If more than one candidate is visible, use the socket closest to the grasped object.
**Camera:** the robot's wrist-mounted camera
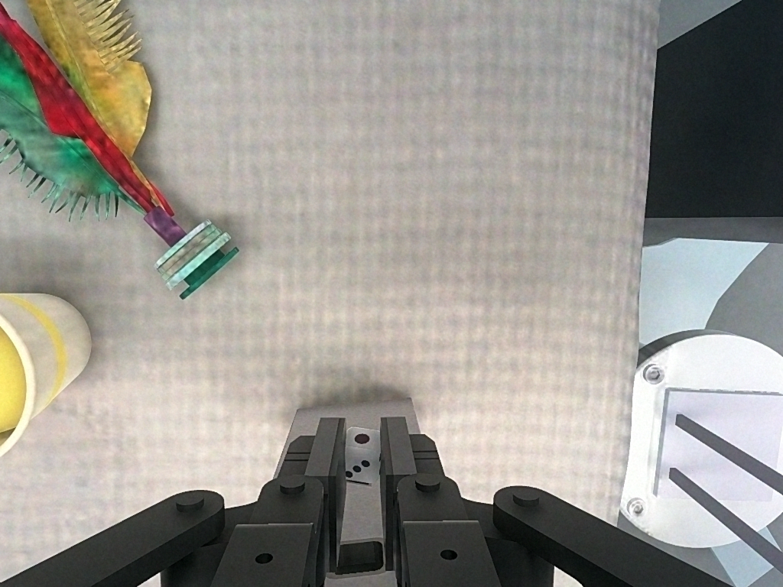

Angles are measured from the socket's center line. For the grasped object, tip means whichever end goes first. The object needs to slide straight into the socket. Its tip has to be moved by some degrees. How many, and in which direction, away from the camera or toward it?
20 degrees, toward the camera.
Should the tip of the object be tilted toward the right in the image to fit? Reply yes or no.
yes
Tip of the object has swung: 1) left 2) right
1
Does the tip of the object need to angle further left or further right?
Further right
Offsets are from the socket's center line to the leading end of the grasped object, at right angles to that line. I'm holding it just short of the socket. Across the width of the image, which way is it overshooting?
To the right.
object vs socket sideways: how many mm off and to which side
3.8 mm, right
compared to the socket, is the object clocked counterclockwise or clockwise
clockwise
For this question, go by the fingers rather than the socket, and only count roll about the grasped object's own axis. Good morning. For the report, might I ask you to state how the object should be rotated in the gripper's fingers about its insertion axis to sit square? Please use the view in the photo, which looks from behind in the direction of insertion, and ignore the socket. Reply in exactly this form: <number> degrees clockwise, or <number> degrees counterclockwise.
14 degrees counterclockwise
